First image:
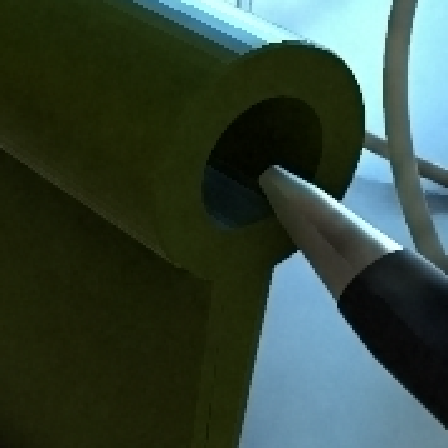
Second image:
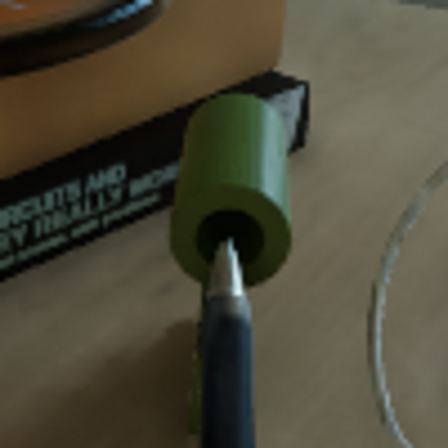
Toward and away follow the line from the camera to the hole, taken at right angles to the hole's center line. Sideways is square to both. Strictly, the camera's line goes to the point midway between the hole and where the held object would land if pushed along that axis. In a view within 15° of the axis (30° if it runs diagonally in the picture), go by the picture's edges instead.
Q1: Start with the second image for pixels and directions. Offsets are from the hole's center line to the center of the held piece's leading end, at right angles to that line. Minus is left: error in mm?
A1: -0.7 mm
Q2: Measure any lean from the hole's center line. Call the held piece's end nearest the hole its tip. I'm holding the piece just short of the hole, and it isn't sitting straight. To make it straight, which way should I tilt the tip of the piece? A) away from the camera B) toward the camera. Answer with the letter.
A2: A
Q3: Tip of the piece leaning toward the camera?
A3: Yes
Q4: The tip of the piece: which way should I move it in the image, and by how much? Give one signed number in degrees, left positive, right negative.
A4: -2.0°
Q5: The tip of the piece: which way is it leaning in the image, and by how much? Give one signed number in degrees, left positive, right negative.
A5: 2.0°
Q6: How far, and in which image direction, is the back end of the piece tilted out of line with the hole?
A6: 2.0° to the right
